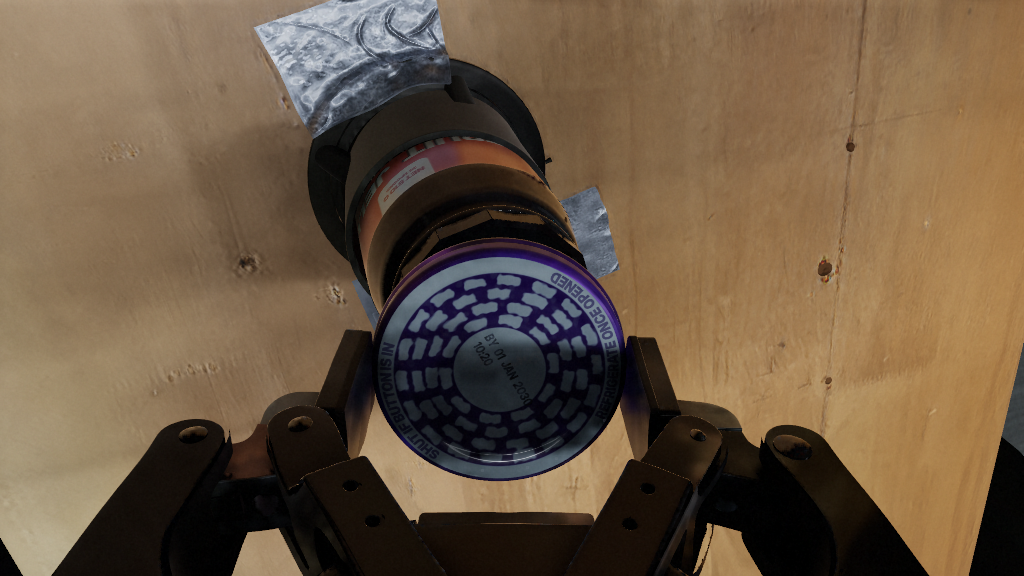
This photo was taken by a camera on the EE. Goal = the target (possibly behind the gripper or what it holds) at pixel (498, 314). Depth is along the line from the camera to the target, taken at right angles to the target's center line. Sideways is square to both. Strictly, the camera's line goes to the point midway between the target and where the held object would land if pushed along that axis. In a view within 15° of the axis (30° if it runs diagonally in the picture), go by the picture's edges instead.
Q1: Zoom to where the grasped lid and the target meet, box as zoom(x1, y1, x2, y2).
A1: zoom(310, 130, 700, 520)
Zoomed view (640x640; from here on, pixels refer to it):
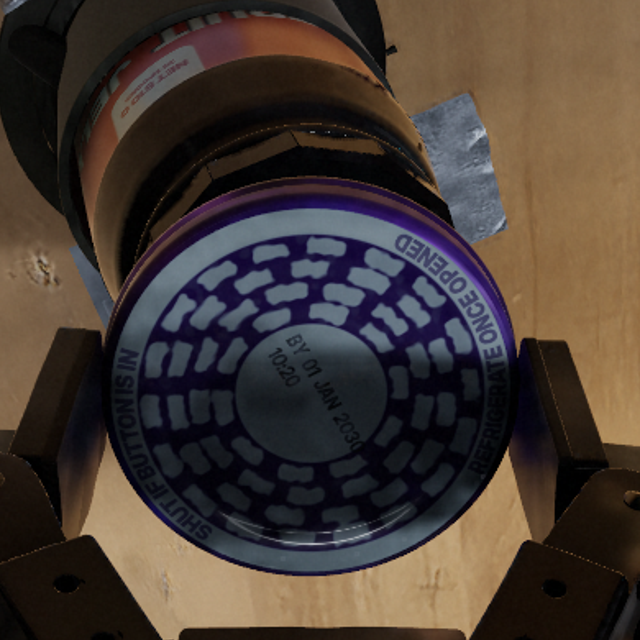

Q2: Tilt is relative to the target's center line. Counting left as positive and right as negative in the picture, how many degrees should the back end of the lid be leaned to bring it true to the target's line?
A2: -9°

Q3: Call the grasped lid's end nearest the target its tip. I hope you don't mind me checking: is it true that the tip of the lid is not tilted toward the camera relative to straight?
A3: Yes

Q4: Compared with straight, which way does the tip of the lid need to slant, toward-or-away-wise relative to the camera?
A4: Toward the camera

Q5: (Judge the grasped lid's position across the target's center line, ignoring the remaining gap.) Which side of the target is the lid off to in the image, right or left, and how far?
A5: Left, 5 mm

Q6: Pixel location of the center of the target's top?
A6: (309, 302)

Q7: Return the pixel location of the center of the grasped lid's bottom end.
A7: (310, 374)

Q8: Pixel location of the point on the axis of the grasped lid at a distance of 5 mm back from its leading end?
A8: (311, 387)

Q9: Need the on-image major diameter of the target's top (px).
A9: 332

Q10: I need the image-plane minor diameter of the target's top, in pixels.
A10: 282

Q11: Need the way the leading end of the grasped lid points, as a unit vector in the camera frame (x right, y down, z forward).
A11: [-0.03, -0.33, 0.94]

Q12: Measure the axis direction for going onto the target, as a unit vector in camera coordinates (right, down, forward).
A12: [-0.25, -0.43, 0.87]

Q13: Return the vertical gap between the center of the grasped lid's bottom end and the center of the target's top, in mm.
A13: 24

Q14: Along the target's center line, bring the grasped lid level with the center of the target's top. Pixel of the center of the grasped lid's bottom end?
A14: (279, 306)

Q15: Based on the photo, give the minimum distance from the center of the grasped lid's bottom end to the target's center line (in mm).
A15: 5
